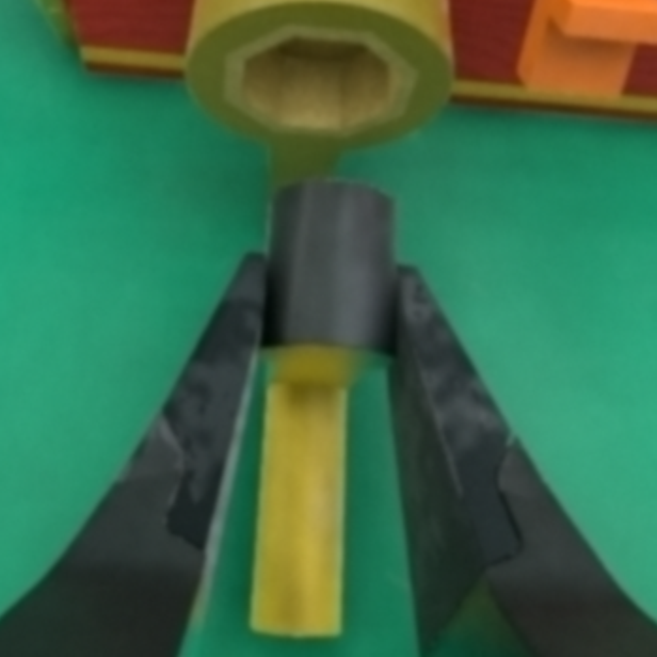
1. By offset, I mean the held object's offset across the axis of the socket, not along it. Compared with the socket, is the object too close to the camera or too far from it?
Too far
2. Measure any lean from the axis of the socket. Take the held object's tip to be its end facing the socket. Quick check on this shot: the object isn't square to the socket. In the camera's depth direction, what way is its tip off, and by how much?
Toward the camera, 5°
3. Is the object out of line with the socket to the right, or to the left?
right
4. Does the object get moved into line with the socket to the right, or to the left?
left
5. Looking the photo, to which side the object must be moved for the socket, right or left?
Left
